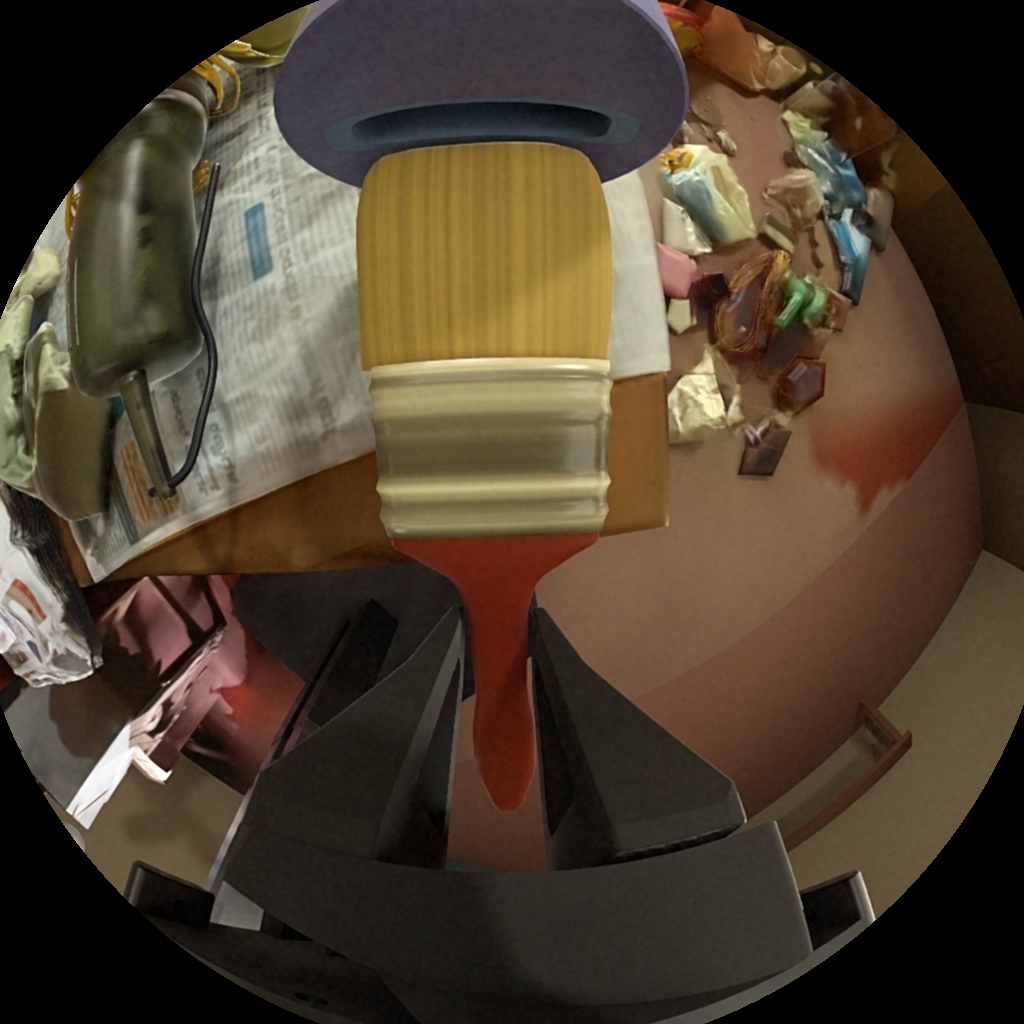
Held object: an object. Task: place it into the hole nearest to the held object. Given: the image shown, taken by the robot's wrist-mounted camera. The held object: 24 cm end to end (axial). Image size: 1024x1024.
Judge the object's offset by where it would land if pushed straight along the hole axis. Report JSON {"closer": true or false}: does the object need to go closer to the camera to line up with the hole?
{"closer": true}
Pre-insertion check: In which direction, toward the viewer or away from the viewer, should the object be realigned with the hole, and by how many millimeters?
Toward the viewer, 8.9 mm
